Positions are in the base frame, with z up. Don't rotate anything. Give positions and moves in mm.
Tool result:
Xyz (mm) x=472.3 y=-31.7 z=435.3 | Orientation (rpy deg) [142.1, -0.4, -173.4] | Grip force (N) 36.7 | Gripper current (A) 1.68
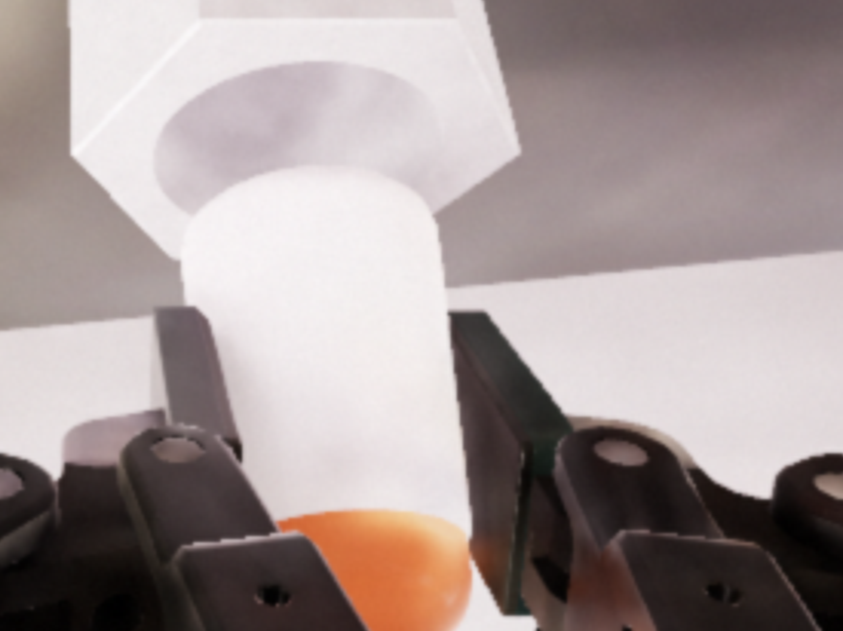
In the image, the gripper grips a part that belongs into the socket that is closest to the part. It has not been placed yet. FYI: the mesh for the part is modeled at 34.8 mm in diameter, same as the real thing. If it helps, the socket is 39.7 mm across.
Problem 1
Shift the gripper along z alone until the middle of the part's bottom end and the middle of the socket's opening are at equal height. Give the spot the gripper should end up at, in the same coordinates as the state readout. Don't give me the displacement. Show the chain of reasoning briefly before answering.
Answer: Now at x=472.3 y=-31.7 z=435.3
Move by x=0.0 y=0.0 z=-7.4
x: 472.3 + 0.0 = 472.3
y: -31.7 + 0.0 = -31.7
z: 435.3 - 7.4 = 427.9
Final answer: x=472.3 y=-31.7 z=427.9
